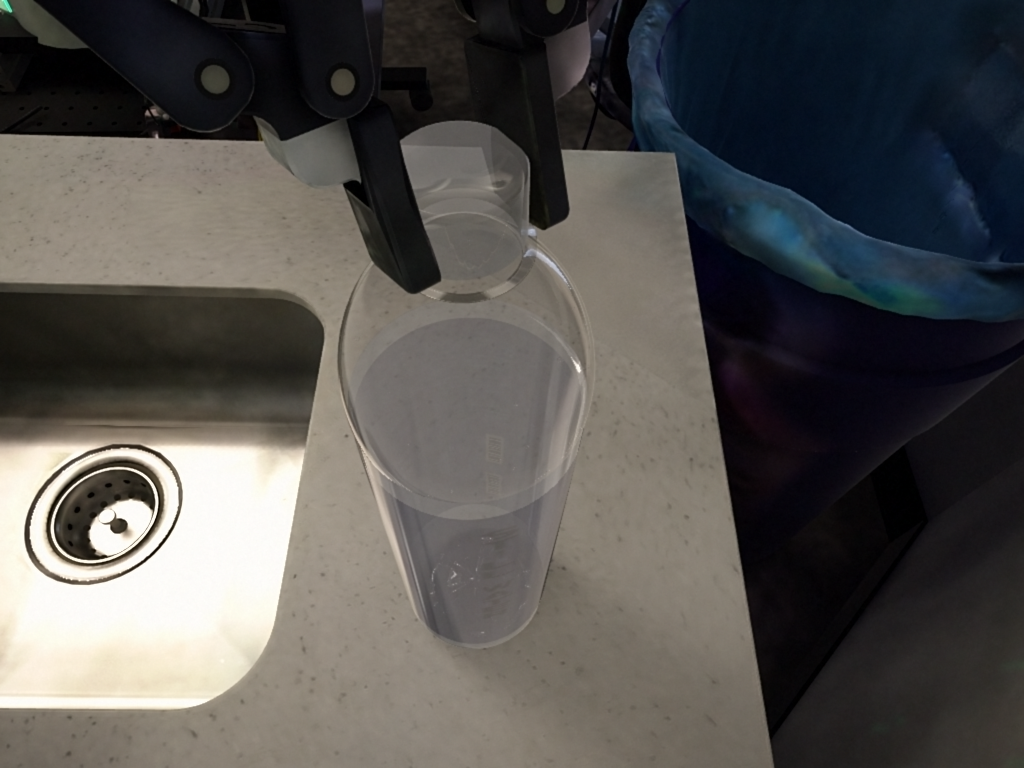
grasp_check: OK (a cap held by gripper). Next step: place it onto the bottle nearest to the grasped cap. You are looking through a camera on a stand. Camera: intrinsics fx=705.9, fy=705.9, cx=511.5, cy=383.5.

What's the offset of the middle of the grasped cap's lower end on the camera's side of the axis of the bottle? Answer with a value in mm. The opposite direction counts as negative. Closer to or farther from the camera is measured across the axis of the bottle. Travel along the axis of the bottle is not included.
-1.9

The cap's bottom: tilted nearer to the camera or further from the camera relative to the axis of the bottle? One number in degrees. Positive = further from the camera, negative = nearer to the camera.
-1.1

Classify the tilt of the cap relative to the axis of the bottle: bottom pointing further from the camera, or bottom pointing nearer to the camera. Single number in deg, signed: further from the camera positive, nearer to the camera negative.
-1.1

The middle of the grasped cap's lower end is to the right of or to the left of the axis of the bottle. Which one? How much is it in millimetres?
0.2 mm left
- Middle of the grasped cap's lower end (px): [461, 229]
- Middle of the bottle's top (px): [463, 238]
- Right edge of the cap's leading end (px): [528, 226]
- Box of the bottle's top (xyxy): [387, 186, 537, 297]
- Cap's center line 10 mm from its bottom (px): [458, 195]
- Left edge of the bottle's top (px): [387, 241]
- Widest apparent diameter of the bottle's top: 150 px
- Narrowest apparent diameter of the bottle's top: 111 px
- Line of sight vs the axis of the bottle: 43.4°
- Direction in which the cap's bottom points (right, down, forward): [0.00, 0.54, 0.84]
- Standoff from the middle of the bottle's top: 0.9 mm
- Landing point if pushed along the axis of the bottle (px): [461, 232]
